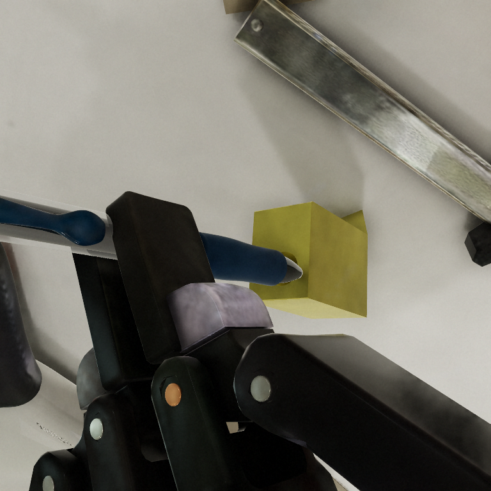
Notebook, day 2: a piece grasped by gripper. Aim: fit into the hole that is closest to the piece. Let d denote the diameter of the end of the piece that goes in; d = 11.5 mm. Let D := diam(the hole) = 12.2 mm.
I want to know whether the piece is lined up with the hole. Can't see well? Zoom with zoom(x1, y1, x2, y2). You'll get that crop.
zoom(220, 190, 380, 350)
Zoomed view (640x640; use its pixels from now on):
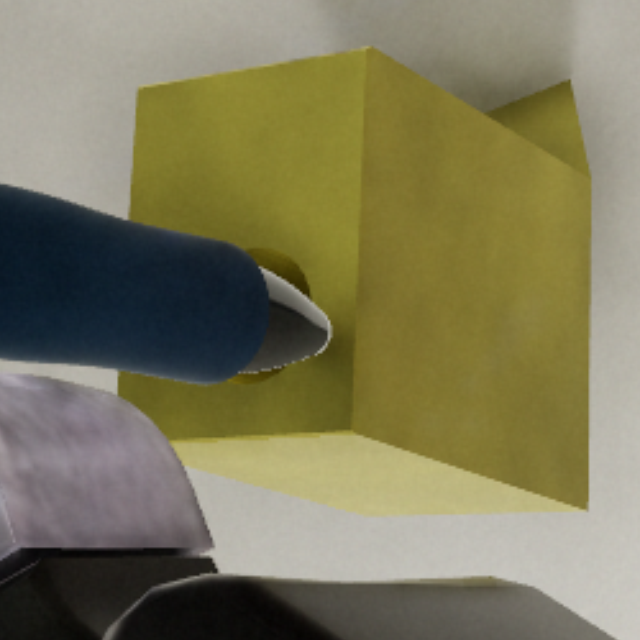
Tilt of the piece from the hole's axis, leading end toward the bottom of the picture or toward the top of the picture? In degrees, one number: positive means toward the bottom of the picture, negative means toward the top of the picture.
-5
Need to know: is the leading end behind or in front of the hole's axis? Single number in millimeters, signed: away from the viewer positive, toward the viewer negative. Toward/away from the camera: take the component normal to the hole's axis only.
-7.1
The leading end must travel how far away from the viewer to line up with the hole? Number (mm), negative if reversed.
7.1
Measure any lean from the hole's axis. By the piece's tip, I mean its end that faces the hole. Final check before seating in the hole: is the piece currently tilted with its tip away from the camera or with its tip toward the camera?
It is tilted with its tip 3° away from the camera.
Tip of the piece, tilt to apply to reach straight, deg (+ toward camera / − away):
3°
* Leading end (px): (312, 332)
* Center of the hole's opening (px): (251, 315)
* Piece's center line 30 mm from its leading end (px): (100, 290)
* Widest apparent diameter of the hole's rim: 140 px
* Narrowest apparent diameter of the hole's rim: 113 px
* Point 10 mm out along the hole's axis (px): (186, 290)
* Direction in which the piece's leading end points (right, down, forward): [0.59, 0.14, 0.79]
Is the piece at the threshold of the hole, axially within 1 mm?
Yes
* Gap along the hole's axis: 0.9 mm
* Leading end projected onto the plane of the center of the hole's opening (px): (317, 334)
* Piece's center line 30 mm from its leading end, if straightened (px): (98, 249)
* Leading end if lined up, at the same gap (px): (245, 313)
